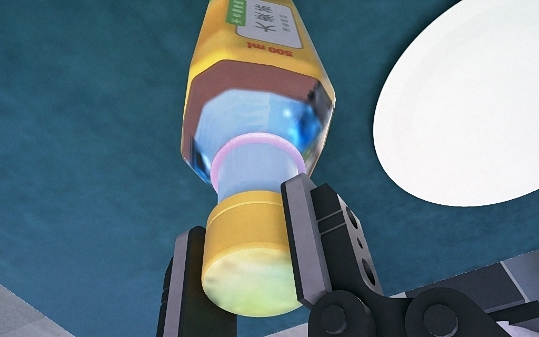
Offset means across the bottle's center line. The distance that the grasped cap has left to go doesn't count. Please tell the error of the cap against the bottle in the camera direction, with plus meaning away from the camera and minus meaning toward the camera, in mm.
+2.1 mm

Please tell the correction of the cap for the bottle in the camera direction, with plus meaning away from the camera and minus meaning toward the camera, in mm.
-2.1 mm

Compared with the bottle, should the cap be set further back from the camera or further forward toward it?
Further forward

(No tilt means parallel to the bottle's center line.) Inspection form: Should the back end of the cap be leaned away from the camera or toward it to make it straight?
The back end should be leaned 2.5° toward the camera.

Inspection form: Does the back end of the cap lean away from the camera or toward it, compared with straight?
The back end leans 2.5° away from the camera.
